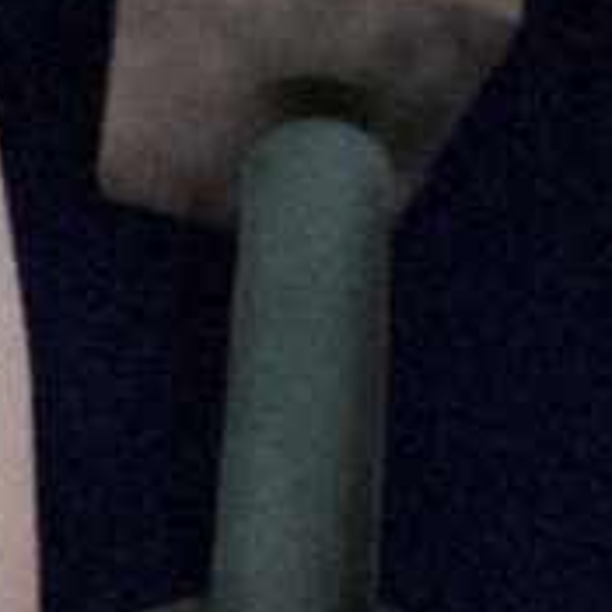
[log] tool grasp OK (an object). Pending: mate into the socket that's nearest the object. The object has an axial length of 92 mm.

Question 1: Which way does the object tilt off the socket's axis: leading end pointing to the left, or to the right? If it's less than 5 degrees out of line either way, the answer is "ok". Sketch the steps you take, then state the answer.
Leading end at (319, 139)
50 mm back along its center line: (293, 545)
If it were straight, that would be at (242, 529)
The difference has a component of 54.2 px to the right
At about 9.28 px/mm, that's 54.2 / 9.28 = 5.8 mm
Its rear end leans asin(5.8 / 50) = 7° that way, so its leading end points to the left
Answer: Left

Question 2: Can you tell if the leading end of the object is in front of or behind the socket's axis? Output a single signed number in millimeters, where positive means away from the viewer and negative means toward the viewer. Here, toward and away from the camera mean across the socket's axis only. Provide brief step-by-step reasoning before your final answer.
Leading end at (319, 139), socket at (322, 121)
Gap along the axis ≈ 1.3 mm
Pushed straight in, it lands at (321, 131)
Its miss has a component of 10.1 px away from the viewer
Scale that way ≈ 4.61 px/mm
Offset = 10.1 / 4.61 = 2.2 mm
Answer: +2.2

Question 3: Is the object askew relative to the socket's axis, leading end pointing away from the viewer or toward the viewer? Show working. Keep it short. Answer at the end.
If it were straight, the object would be seen about 56° from end-on
It's seen about 62° from end-on
Its rear end leans 62 - 56 = 6° away from the viewer, so its leading end points toward the viewer
Answer: Toward
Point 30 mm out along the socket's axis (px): (279, 339)
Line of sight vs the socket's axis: 55 degrees
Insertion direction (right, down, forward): [0.18, -0.88, 0.45]
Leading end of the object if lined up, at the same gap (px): (321, 129)
